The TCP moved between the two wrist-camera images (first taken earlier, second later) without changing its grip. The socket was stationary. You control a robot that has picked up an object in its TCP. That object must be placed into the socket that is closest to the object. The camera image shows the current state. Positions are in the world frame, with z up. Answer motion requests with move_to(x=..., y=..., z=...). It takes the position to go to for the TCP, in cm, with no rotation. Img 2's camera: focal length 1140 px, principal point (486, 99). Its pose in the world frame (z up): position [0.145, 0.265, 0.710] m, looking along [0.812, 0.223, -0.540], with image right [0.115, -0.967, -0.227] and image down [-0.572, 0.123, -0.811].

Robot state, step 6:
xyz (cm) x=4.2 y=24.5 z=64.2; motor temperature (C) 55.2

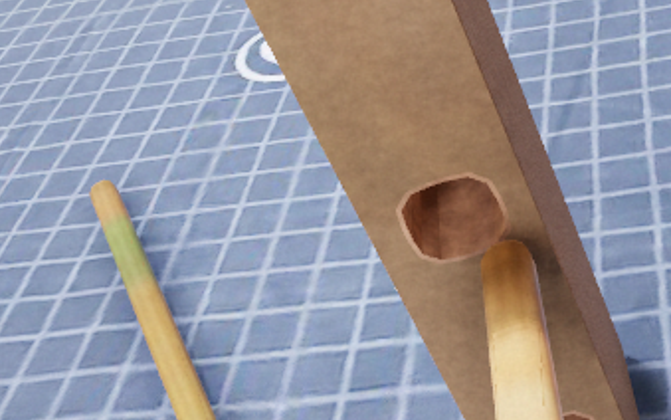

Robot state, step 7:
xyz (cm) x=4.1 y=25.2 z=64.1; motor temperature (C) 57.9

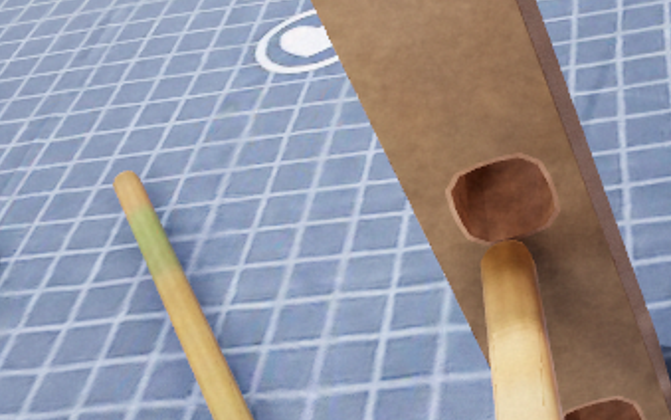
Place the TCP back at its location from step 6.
move_to(x=4.2, y=24.5, z=64.2)
